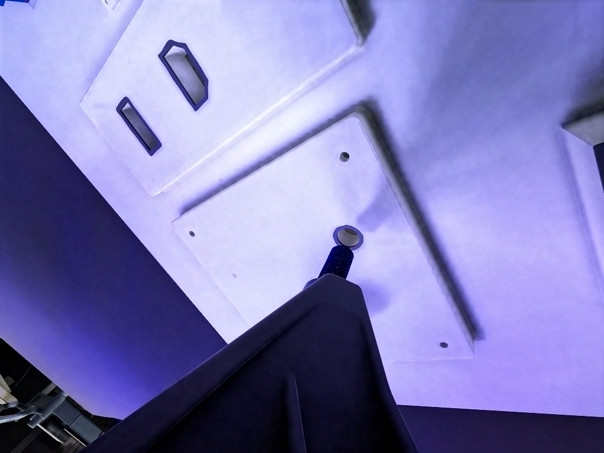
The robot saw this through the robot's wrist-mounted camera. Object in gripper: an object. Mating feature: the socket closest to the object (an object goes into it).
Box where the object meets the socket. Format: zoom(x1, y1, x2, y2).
zoom(310, 210, 410, 310)
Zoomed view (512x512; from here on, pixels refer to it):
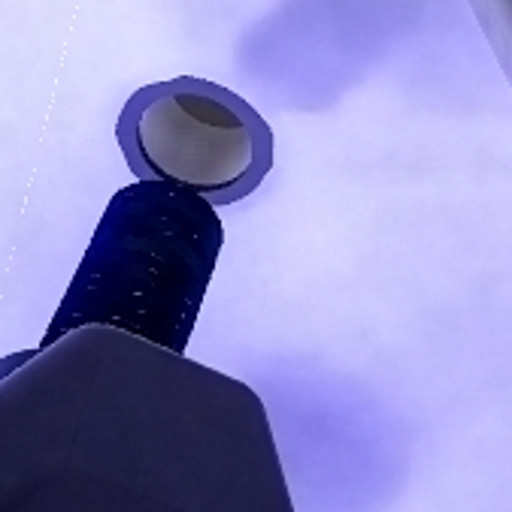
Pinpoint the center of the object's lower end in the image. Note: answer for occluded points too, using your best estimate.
[164, 224]
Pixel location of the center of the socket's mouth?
[193, 143]
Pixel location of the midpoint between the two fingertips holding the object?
[77, 418]
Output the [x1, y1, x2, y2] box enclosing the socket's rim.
[136, 93, 251, 191]
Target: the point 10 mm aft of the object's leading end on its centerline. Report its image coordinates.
[124, 318]
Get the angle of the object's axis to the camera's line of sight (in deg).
40
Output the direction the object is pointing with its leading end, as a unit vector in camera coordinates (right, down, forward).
[0.37, -0.52, 0.77]
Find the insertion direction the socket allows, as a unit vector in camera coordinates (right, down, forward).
[0.37, -0.50, 0.78]
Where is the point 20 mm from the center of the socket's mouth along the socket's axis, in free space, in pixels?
[119, 308]
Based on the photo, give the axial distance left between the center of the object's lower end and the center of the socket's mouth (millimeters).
12
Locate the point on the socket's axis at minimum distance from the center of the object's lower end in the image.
[151, 238]
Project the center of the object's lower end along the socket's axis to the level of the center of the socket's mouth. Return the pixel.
[206, 129]
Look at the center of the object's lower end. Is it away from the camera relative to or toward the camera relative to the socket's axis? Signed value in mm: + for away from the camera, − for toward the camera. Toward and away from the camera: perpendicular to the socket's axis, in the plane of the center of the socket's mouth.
-2
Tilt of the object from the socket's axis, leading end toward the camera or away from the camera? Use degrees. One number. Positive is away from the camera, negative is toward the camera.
-1
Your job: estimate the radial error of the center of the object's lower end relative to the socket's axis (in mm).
2
